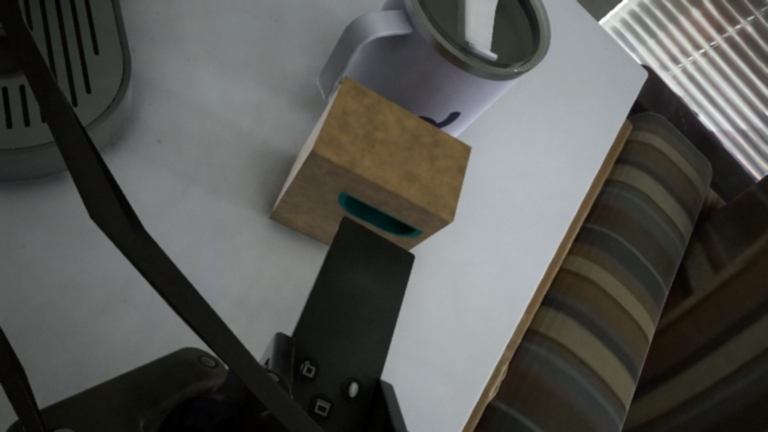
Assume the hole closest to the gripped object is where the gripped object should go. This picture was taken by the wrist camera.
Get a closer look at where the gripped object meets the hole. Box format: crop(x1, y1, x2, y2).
crop(260, 122, 570, 432)
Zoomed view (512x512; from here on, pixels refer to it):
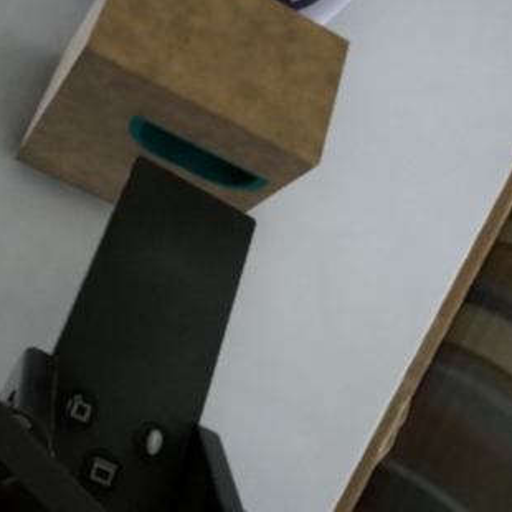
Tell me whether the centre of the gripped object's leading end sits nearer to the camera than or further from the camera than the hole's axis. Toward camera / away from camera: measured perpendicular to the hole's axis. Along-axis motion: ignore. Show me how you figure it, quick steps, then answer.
Leading end at [188, 197], hole at [193, 159]
Gap along the axis ≈ 18.0 mm
Pushed straight in, it lands at [206, 144]
Its miss has a component of 18.4 px nearer to the camera
Scale that way ≈ 1.68 px/mm
Offset = 18.4 / 1.68 = 11.0 mm
Final answer: nearer
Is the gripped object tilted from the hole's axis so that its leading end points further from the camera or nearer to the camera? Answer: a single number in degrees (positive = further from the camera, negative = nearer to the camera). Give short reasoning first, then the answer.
If it were straight, the gripped object would be seen about 64° from end-on
It's seen about 54° from end-on
Its tail end leans 64 - 54 = 10° nearer to the camera, so its leading end points further from the camera
Final answer: 10
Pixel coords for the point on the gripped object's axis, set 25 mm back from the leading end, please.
[162, 271]
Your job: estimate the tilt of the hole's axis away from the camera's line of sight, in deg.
61°
